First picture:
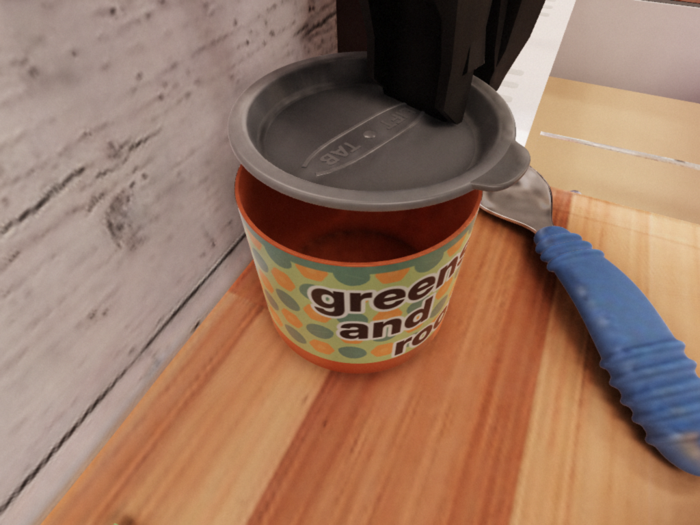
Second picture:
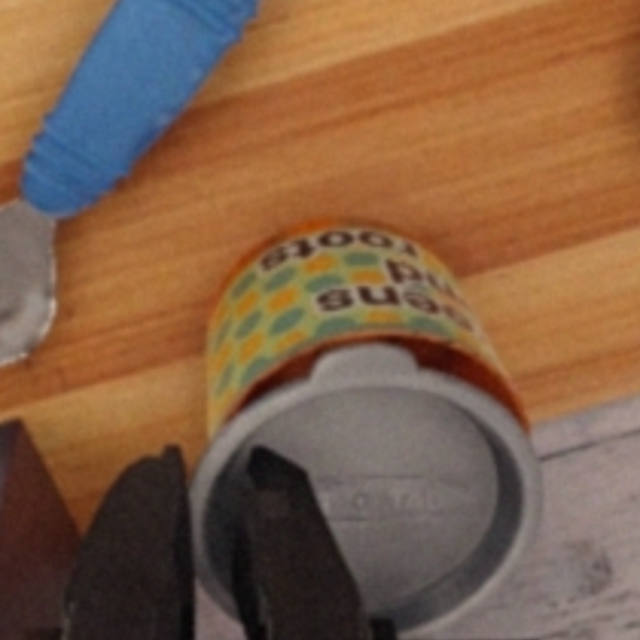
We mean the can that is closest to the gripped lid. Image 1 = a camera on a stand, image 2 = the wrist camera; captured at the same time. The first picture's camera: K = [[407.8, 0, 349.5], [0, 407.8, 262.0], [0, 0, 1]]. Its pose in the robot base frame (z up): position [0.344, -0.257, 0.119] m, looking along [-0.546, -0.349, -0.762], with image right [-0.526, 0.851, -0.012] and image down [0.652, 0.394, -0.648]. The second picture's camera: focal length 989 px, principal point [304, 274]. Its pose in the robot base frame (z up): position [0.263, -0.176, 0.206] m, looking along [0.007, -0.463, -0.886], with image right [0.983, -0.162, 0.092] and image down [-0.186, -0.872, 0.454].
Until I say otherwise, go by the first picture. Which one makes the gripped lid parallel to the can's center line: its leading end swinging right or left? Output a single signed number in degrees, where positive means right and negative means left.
+0.5

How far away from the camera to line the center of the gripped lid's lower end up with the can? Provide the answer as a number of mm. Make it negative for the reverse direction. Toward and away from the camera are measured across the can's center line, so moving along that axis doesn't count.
-2.5

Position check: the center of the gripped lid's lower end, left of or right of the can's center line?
right

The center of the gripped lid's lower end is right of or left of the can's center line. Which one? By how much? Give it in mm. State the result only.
right, 2.8 mm

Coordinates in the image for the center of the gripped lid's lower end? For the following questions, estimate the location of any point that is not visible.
[369, 136]

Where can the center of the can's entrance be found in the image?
[357, 172]

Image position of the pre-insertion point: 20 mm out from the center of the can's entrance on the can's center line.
[358, 98]

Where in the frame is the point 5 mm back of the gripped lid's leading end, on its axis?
[370, 117]

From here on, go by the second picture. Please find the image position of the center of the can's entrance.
[372, 470]

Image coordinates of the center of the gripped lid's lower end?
[360, 499]

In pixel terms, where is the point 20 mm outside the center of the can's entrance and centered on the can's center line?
[390, 541]

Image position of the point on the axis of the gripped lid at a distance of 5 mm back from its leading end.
[364, 517]

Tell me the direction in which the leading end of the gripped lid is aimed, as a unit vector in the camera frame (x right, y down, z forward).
[-0.08, -0.45, 0.89]

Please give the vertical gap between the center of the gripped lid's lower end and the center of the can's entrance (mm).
9.0 mm

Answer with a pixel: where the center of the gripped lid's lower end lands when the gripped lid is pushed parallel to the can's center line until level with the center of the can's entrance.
[354, 469]

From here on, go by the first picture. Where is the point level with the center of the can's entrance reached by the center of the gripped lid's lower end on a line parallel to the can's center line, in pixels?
[368, 166]

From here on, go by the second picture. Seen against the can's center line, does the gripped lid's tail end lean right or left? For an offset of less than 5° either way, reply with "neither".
neither
